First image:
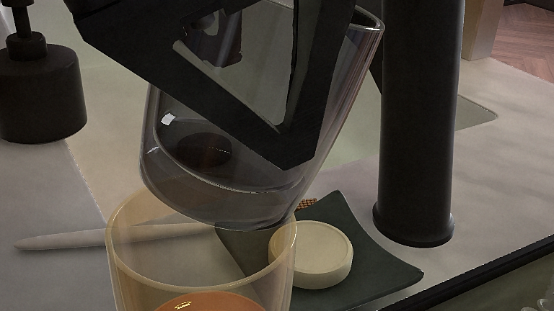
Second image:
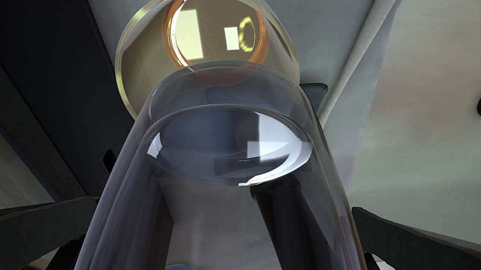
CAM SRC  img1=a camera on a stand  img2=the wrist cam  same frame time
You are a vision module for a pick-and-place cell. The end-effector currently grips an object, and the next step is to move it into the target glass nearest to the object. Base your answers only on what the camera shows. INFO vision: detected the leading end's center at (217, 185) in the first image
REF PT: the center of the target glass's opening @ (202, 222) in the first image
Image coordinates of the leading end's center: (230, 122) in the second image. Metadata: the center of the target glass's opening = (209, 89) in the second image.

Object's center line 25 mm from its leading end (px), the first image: (236, 129)
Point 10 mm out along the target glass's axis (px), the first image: (201, 201)
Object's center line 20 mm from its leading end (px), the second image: (228, 168)
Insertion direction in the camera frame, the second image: [-0.03, -0.60, 0.80]
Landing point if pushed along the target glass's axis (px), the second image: (230, 108)
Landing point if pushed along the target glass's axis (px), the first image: (217, 205)
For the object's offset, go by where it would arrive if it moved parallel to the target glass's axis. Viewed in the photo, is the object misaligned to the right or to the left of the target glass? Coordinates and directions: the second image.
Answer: Right
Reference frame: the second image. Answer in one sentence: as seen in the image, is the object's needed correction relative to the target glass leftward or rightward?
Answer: Its needed correction is leftward.
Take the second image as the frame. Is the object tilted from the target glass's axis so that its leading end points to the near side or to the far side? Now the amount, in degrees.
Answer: 18° to the near side
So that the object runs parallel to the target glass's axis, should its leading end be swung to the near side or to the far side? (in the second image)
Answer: Far side
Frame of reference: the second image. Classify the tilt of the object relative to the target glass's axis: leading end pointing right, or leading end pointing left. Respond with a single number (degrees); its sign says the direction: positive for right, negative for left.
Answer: 0
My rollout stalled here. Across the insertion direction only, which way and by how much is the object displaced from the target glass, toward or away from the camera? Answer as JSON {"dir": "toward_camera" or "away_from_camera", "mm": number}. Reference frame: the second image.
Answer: {"dir": "away_from_camera", "mm": 8.1}
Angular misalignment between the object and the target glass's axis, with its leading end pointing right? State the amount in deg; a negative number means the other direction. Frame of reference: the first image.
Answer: -18
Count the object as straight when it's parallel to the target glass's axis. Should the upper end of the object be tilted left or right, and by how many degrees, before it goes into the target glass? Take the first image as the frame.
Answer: Left, 18 degrees
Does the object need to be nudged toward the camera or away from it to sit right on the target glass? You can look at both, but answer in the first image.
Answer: Toward it
